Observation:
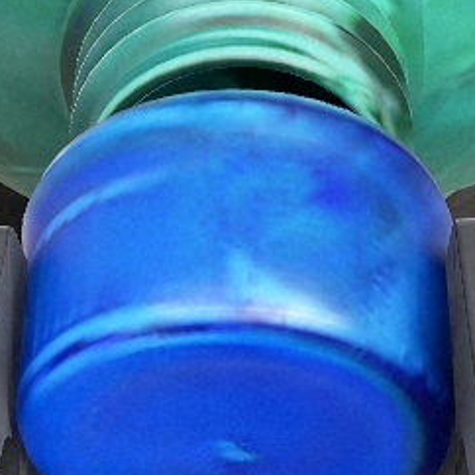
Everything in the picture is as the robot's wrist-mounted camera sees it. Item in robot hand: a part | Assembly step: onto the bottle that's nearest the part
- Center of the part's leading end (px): (236, 234)
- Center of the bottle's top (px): (240, 189)
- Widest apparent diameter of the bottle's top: 318 px
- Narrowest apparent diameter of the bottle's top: 252 px
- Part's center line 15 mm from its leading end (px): (234, 388)
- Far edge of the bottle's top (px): (241, 309)
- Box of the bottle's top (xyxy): [82, 55, 400, 308]
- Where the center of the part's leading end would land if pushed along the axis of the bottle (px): (236, 190)

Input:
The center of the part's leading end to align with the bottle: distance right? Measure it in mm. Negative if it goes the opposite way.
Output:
0

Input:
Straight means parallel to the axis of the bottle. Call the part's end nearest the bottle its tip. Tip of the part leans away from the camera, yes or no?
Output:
No
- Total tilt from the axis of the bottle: 12 degrees
